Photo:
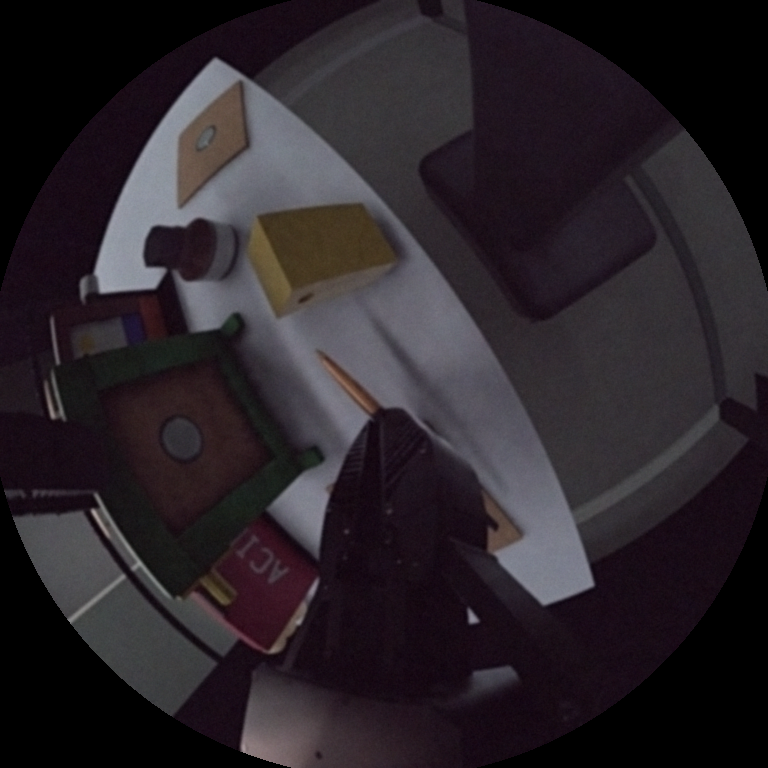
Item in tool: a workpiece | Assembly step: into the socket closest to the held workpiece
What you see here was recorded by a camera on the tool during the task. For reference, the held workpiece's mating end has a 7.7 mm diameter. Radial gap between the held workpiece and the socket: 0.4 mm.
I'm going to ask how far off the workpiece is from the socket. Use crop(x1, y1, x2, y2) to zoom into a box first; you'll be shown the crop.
crop(220, 240, 380, 400)
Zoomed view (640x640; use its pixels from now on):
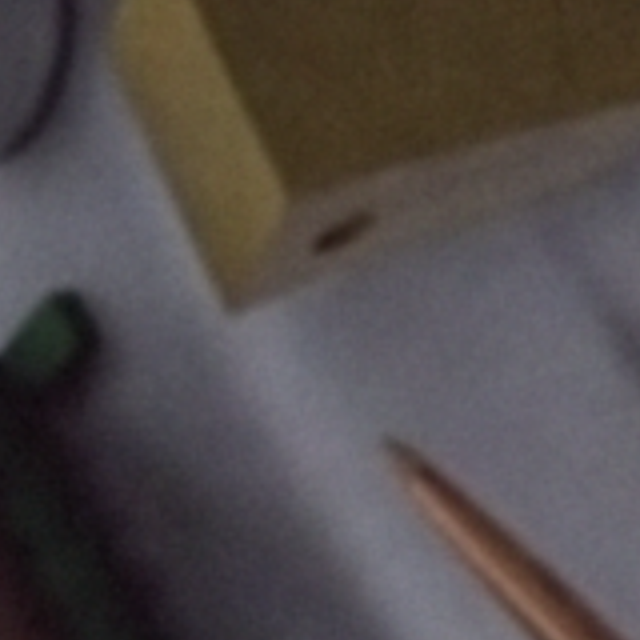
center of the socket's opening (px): (343, 233)
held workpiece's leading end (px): (381, 437)
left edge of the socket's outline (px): (310, 250)
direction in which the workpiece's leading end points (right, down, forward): [-0.69, -0.71, -0.13]
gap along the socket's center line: 22 mm
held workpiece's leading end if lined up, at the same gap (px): (431, 401)
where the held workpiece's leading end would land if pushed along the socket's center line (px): (299, 277)
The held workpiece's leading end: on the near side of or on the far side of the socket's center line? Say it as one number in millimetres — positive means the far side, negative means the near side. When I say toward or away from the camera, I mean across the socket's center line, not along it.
7
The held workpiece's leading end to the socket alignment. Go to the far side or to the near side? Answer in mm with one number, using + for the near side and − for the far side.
7
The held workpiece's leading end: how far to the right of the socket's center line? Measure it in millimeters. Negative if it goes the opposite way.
-7
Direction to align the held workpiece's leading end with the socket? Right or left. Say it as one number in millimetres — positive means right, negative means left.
7
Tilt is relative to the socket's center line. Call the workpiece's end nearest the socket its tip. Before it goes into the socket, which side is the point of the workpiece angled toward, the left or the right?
It's angled toward the left.
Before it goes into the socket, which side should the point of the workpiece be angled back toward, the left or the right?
It should be angled back toward the right.
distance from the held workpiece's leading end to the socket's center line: 10 mm
